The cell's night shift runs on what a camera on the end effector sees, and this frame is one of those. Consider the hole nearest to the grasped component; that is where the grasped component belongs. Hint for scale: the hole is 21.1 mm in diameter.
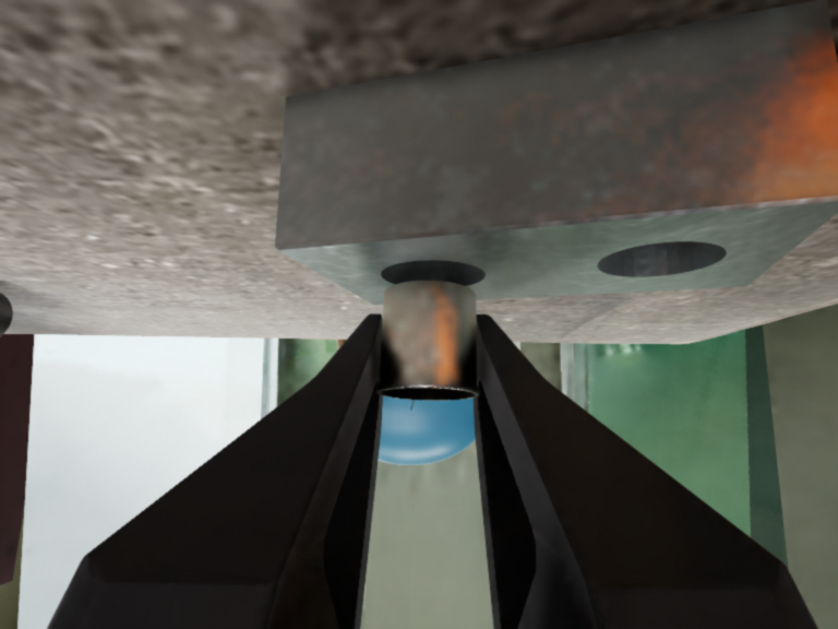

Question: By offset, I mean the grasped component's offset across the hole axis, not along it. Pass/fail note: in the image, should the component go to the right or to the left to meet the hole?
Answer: To the right
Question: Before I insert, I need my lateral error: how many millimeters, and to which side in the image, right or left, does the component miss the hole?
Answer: 0.6 mm, left
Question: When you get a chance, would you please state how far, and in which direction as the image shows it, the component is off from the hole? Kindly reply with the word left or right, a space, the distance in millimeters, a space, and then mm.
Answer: left 0.6 mm
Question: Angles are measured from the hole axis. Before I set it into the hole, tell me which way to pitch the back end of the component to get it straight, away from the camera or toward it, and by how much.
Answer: Away from the camera by 4°
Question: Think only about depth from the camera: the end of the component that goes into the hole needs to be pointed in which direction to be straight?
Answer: Toward the camera
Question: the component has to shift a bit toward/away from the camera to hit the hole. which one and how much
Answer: toward, 3.1 mm
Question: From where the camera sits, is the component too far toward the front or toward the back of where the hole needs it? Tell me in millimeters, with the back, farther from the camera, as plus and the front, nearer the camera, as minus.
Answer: +3.1 mm
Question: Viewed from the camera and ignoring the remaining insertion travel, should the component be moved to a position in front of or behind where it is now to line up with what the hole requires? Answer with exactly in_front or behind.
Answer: in_front
